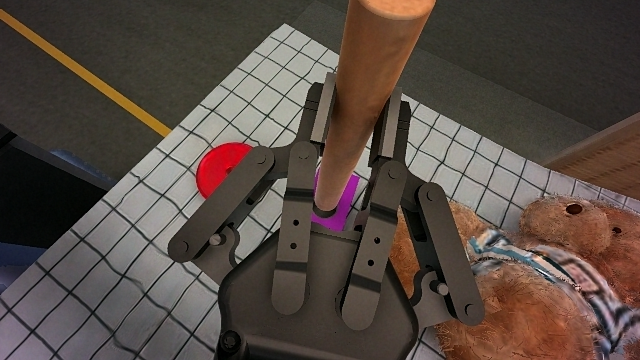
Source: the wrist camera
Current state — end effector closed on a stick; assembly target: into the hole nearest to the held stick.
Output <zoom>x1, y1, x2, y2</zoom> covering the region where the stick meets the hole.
<zoom>250, 150, 350, 250</zoom>
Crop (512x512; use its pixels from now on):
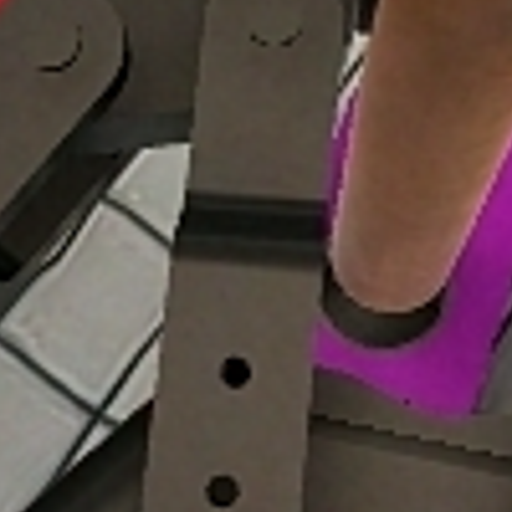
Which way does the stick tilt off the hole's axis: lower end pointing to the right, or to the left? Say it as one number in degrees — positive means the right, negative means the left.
-1
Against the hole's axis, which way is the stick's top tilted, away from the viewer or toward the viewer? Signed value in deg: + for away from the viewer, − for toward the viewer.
0
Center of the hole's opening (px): [382, 284]
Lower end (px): [390, 255]
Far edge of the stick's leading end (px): [405, 200]
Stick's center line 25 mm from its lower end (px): [401, 220]
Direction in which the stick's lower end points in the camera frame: [-0.07, 0.36, 0.93]
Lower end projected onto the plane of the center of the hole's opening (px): [382, 283]
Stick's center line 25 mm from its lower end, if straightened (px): [400, 219]
